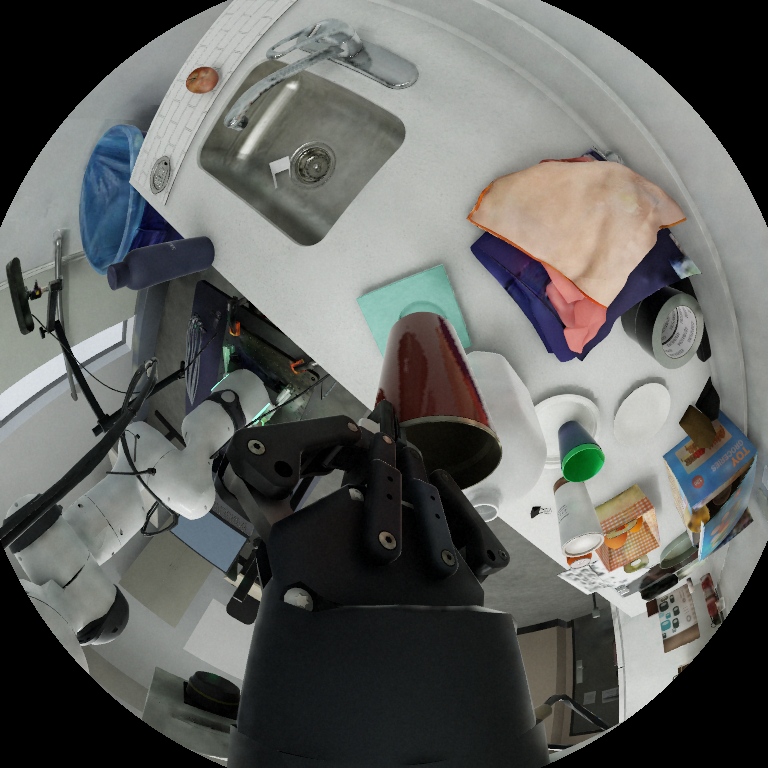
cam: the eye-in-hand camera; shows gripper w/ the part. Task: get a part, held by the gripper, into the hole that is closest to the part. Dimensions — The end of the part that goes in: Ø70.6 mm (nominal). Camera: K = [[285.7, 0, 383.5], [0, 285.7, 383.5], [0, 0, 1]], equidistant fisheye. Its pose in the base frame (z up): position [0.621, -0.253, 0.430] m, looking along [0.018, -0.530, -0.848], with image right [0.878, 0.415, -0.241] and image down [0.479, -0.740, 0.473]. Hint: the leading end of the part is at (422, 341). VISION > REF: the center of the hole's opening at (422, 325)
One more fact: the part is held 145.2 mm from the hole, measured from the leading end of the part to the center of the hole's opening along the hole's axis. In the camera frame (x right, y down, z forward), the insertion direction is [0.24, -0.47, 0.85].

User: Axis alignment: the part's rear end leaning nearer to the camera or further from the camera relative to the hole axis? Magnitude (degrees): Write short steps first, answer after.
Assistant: Leading end at (422, 341)
50 mm back along its center line: (425, 374)
If it were straight, that would be at (415, 362)
The difference has a component of 8.1 px further from the camera
At about 1.07 px/mm, that's 8.1 / 1.07 = 7.6 mm
Its rear end leans asin(7.6 / 50) = 9° that way, so its leading end points nearer to the camera
Final answer: Further, 9 degrees
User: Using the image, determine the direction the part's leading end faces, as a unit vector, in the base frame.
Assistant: [-0.27, 0.11, -0.96]
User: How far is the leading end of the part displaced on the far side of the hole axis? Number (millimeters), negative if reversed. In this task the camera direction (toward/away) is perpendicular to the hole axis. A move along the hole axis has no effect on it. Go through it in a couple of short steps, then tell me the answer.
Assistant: Leading end at (422, 341), hole at (422, 325)
Gap along the axis ≈ 145.2 mm
Pushed straight in, it lands at (434, 308)
Its miss has a component of 20.3 px nearer to the camera
Scale that way ≈ 0.65 px/mm
Offset = 20.3 / 0.65 = 31.2 mm
Final answer: -31.2
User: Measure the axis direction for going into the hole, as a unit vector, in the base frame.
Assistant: [0.00, 0.00, -1.00]
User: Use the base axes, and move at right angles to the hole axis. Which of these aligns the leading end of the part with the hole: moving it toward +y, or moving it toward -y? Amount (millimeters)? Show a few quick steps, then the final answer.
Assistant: Move to the right ≈ -6.3 mm, along [0.99, 0.15, 0.00]
Move further from the camera ≈ 31.5 mm, along [0.15, -0.99, 0.00]
y: -6.3 × 0.15 + 31.5 × -0.99 = -32.1 mm
Final answer: -y, 32.1 mm
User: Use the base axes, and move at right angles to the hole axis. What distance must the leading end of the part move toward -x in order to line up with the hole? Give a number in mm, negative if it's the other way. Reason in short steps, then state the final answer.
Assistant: Move to the right ≈ -6.3 mm, along [0.99, 0.15, 0.00]
Move further from the camera ≈ 31.5 mm, along [0.15, -0.99, 0.00]
x: -6.3 × 0.99 + 31.5 × 0.15 = -1.5 mm
Final answer: +1.5
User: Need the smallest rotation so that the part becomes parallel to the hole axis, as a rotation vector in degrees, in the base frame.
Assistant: [-7, -15, 0]
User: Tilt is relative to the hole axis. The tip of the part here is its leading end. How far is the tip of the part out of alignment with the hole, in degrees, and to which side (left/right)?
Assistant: 14 degrees, left
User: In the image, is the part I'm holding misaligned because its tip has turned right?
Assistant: No
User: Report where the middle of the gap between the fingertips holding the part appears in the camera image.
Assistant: (382, 416)
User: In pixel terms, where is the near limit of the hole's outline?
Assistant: (431, 302)
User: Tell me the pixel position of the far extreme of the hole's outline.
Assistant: (414, 347)
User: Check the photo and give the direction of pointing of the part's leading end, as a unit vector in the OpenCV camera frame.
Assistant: [0.05, -0.66, 0.75]
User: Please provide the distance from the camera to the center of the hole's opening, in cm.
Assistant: 43.0 cm
